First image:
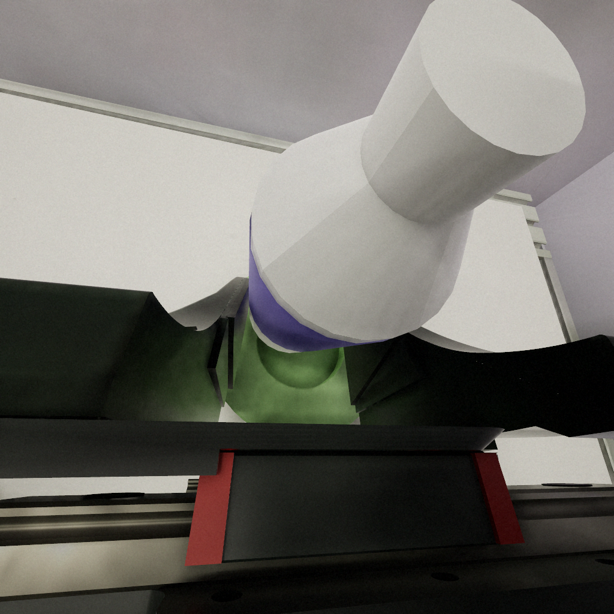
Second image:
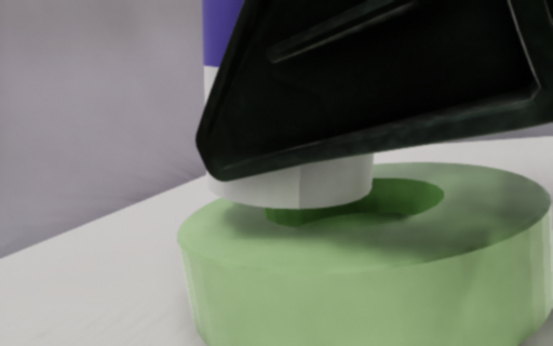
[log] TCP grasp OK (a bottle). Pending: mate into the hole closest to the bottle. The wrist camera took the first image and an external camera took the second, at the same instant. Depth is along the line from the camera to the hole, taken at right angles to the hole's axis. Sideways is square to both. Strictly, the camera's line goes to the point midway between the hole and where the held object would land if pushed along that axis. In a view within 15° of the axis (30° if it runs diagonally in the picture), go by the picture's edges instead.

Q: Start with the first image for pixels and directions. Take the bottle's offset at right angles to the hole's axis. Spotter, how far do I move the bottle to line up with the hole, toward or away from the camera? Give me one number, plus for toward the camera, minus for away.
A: +10.5 mm
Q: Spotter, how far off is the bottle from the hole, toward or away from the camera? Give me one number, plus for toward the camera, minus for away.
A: -10.5 mm
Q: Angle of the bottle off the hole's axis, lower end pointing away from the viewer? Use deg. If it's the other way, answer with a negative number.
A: 9
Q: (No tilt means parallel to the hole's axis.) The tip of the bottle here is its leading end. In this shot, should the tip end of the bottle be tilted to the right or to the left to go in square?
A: It should be tilted to the right.
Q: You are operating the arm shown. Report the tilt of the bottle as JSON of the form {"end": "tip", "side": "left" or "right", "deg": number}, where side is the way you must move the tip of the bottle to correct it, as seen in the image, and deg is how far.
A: {"end": "tip", "side": "right", "deg": 5}
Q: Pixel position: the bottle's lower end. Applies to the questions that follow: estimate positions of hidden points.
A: [292, 310]
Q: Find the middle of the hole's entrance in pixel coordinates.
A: [302, 341]
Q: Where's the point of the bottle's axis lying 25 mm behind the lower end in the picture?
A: [299, 301]
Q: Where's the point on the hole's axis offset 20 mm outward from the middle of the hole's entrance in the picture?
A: [309, 332]
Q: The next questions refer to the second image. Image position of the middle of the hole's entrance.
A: [351, 199]
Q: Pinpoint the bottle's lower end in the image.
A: [288, 182]
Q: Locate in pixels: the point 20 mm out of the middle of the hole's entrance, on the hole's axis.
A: [343, 135]
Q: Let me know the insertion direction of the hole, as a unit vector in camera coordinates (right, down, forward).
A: [0.14, 0.97, 0.19]
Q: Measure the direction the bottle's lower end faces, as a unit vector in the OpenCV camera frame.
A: [-0.01, 0.97, 0.25]
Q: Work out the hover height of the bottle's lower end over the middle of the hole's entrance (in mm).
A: 8.2
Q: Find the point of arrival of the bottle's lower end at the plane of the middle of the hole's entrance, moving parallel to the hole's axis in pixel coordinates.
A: [292, 208]
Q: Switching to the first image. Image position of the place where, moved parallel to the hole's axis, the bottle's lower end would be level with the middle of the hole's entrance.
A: [289, 314]
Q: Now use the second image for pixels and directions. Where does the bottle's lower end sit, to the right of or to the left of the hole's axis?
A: Left
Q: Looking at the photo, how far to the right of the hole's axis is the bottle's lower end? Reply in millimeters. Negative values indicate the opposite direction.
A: -18.2
